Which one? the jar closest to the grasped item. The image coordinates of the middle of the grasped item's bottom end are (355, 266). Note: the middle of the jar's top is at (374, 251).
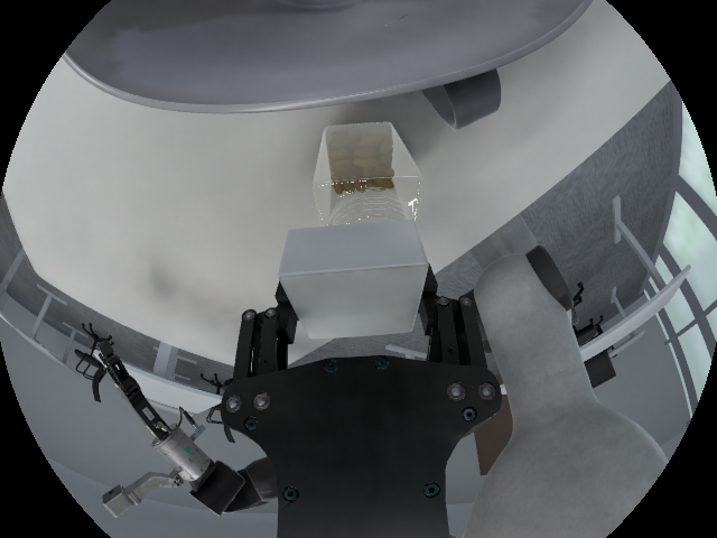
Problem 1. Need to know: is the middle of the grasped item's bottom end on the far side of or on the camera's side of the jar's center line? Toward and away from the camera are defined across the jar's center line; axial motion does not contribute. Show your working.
Leading end at (355, 266), jar at (374, 251)
Gap along the axis ≈ 3.2 mm
Pushed straight on, it lands at (354, 262)
Its miss has a component of 8.7 px away from the camera
Scale that way ≈ 1.34 px/mm
Offset = 8.7 / 1.34 = 6.5 mm
=> far side
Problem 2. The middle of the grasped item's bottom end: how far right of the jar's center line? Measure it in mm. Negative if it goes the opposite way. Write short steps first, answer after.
Leading end at (355, 266), jar at (374, 251)
Gap along the axis ≈ 3.2 mm
Pushed straight on, it lands at (354, 262)
Its miss has a component of 20.6 px left
Scale that way ≈ 1.97 px/mm
Offset = 20.6 / 1.97 = 10.5 mm
=> -10.5
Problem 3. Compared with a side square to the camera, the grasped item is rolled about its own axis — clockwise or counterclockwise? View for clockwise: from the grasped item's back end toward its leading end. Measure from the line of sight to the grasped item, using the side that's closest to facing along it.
counterclockwise
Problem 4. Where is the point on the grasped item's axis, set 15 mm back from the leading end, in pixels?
(356, 290)
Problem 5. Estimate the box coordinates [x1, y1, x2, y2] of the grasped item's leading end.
[285, 218, 416, 300]
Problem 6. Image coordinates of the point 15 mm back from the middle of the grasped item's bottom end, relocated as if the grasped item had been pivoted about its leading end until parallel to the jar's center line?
(356, 290)
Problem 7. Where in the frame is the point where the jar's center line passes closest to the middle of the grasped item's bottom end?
(375, 256)
